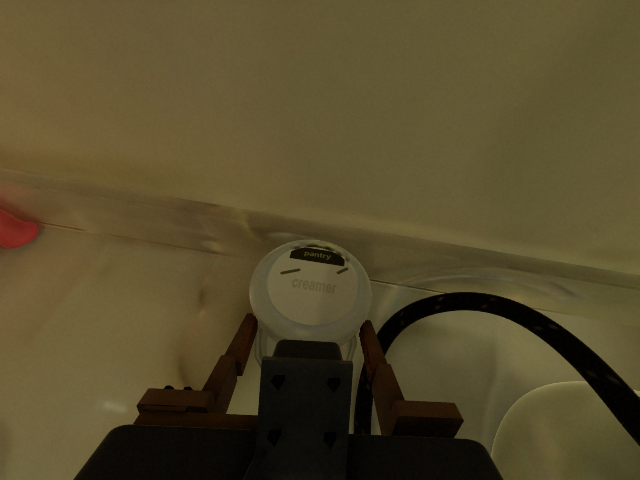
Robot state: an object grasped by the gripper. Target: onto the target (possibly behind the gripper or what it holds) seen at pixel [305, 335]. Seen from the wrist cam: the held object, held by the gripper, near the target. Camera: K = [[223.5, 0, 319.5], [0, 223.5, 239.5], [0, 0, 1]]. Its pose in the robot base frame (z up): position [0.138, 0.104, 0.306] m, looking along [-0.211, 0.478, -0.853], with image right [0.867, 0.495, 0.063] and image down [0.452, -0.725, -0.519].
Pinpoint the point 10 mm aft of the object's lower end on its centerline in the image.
[312, 286]

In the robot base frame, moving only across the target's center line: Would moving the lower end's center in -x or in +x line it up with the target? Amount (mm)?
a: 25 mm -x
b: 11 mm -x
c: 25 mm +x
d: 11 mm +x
d

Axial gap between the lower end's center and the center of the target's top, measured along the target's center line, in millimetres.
Unclear when looking along the axis: probably 3 to 23 mm. A look from the side would settle it.

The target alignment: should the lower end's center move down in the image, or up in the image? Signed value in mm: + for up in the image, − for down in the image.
-28

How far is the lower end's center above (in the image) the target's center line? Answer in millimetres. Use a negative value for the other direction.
28

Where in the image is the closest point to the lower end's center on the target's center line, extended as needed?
[305, 331]

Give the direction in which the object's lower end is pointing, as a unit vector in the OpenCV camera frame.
[-0.07, 0.67, 0.74]

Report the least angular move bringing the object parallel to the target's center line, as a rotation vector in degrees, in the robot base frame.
[10, 5, 0]

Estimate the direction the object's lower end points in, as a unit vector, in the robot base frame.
[0.09, -0.17, -0.98]

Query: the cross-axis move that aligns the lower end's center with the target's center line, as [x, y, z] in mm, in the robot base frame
[10.9, -26.1, 0.0]

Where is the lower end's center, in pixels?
[311, 293]

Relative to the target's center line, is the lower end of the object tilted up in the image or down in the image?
down

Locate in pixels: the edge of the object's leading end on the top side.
[312, 249]
